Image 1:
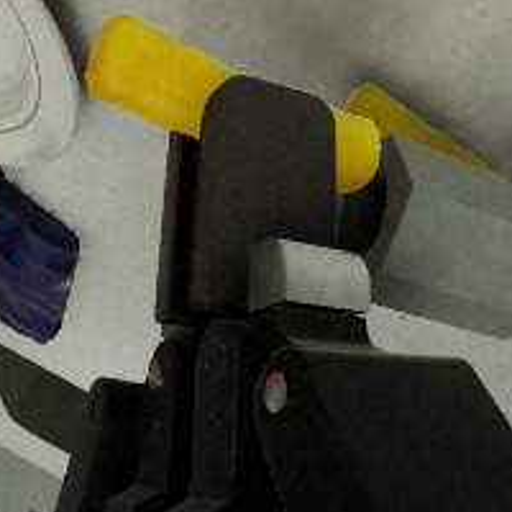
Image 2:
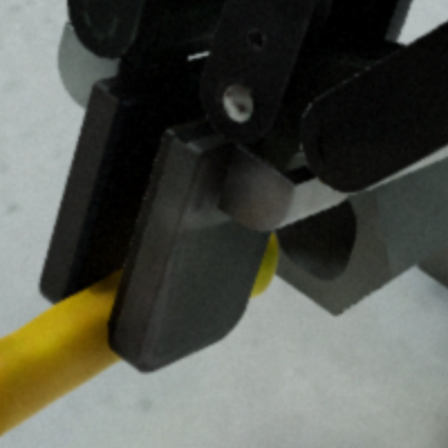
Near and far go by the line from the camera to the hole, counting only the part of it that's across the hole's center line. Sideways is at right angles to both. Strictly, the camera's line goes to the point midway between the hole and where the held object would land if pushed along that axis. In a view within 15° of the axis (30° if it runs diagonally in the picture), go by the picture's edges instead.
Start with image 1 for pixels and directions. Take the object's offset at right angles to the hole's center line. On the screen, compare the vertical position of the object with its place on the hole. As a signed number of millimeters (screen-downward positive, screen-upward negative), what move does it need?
+9.2 mm
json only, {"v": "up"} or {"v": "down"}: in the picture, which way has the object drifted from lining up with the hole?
{"v": "up"}
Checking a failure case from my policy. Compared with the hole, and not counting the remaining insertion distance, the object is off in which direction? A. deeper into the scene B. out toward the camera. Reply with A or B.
B
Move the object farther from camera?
Yes
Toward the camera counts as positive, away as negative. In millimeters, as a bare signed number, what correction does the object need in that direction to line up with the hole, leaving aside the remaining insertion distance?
-2.0
